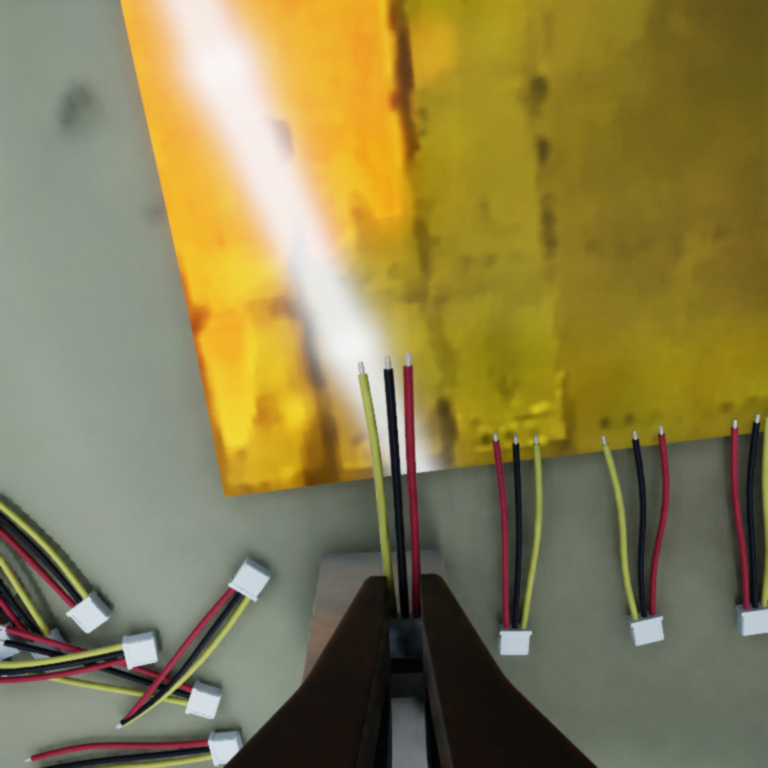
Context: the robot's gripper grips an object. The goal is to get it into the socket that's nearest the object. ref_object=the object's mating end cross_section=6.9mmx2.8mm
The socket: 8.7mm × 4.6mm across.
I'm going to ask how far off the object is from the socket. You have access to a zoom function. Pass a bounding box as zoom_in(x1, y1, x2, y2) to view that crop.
zoom_in(290, 448, 610, 768)
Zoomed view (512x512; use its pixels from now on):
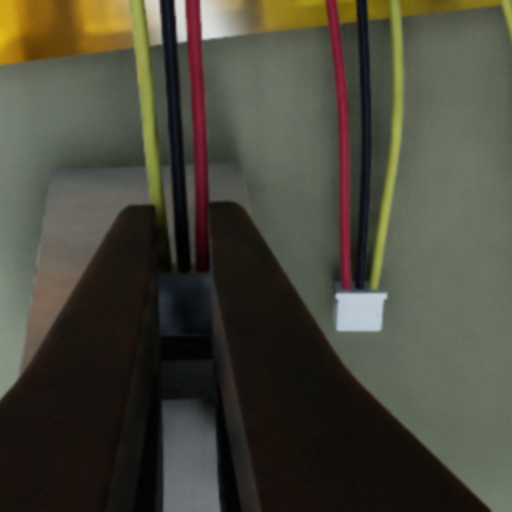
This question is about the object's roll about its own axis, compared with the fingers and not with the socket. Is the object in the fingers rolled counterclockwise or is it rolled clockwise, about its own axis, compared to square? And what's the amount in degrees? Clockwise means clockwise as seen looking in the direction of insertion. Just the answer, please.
Clockwise, 2°
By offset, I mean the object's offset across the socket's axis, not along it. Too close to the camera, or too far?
Too close.
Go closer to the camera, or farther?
Farther.
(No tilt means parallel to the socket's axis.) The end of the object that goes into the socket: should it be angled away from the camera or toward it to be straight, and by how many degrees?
Away from the camera, 3°
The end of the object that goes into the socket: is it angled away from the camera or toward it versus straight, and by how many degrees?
Toward the camera, 3°
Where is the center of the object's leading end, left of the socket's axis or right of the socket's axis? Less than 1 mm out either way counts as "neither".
neither
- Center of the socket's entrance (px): [187, 345]
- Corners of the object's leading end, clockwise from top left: [155, 321], [217, 321], [217, 337], [153, 337]
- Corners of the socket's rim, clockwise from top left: [144, 332], [229, 329], [233, 358], [144, 361]
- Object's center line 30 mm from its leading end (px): [176, 37]
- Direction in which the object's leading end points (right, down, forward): [0.04, 0.98, 0.20]
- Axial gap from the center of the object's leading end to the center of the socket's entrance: 3.2 mm
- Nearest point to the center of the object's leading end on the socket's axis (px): [186, 317]
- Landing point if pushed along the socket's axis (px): [187, 357]
